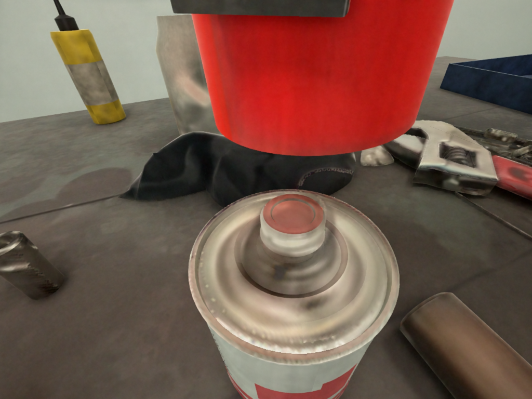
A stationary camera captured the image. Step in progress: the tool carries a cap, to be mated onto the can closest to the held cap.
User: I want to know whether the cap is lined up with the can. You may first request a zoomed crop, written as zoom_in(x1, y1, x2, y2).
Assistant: zoom_in(140, 0, 470, 330)
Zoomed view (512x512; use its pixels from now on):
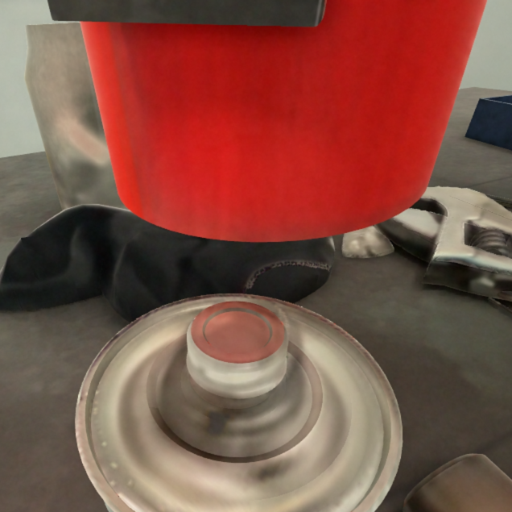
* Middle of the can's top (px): (236, 329)
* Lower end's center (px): (262, 166)
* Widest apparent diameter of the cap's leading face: 311 px
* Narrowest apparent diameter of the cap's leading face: 117 px
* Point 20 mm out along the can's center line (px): (239, 246)
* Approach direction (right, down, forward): [0.04, 0.78, 0.63]
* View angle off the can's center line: 48°
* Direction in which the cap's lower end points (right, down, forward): [0.09, 0.75, 0.65]
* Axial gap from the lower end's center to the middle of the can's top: 29.9 mm
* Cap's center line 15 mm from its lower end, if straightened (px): (269, 74)
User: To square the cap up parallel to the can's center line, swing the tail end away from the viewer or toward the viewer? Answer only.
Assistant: Away
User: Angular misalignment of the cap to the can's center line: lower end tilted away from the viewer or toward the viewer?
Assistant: Away
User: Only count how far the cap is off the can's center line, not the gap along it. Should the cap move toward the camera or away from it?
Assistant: toward
